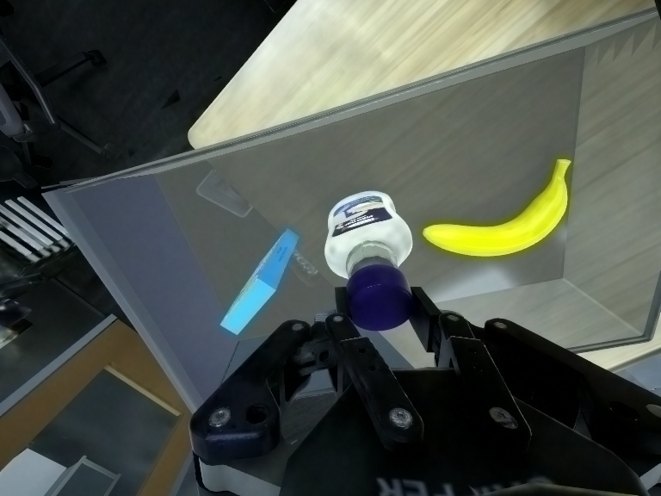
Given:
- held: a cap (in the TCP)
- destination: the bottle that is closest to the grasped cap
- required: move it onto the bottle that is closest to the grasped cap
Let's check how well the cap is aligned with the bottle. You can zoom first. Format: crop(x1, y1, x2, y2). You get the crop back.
crop(310, 210, 430, 330)
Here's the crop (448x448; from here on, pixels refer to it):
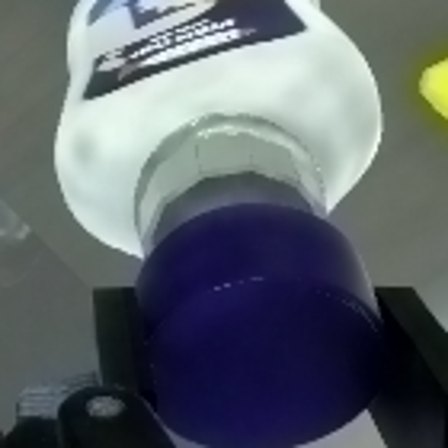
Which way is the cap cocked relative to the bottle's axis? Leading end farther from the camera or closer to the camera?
closer
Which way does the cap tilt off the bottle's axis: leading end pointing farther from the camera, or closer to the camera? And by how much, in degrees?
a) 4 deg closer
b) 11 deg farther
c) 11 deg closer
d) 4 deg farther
c
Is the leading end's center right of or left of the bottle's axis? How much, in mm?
0.1 mm left
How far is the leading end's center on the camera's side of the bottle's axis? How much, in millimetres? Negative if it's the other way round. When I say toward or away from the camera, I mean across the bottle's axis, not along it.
2.0
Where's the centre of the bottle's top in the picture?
(237,251)
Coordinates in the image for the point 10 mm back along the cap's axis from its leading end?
(255,338)
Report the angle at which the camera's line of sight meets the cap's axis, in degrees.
45
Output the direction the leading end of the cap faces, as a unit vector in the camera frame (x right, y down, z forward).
[-0.01, -0.58, 0.81]
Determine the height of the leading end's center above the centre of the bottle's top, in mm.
17.7
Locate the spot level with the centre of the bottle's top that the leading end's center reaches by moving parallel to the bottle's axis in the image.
(234,242)
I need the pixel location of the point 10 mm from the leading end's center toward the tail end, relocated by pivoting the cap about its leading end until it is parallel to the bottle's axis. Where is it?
(253,329)
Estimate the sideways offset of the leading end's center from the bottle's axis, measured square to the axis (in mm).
2.0
